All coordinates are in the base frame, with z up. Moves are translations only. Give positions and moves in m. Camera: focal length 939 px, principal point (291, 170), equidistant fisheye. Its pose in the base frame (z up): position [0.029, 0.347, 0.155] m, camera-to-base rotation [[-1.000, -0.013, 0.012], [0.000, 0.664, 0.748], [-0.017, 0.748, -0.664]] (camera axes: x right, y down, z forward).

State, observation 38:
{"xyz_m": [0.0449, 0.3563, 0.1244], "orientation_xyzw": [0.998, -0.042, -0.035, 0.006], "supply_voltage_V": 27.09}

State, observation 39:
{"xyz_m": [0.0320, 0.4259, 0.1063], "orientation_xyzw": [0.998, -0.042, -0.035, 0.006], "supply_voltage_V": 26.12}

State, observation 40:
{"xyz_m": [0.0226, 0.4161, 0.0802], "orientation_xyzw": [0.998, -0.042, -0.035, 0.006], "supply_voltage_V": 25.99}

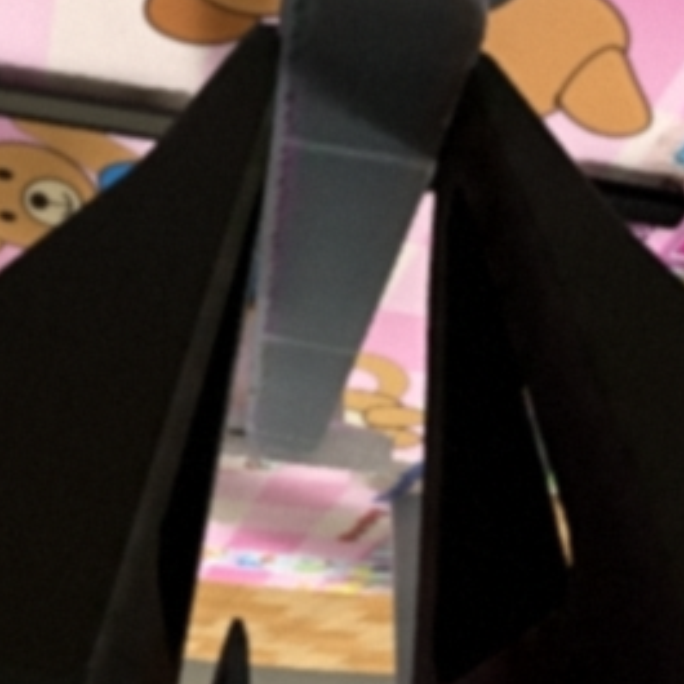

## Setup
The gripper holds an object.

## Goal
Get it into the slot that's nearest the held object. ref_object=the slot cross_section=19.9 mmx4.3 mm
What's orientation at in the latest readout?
[0.998, -0.042, -0.035, 0.006]
